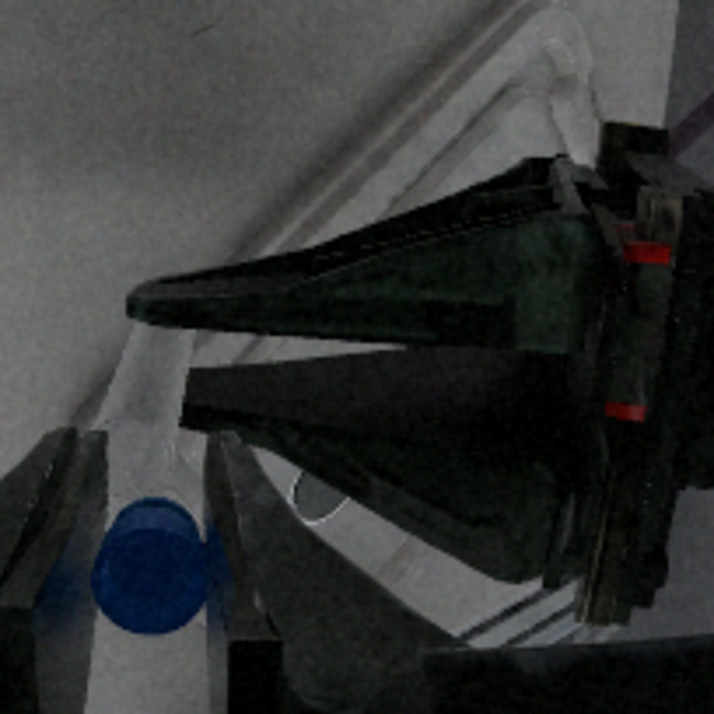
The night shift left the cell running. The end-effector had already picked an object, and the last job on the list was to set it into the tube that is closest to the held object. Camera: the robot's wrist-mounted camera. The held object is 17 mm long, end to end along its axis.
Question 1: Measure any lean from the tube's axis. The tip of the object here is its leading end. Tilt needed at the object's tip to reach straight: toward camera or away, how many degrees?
Toward, 8.2°
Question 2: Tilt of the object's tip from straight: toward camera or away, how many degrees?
Away, 8.2°
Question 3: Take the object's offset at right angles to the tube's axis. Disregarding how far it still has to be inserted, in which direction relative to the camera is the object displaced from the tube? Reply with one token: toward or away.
away
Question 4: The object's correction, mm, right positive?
-6 mm
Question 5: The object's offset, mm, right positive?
6 mm
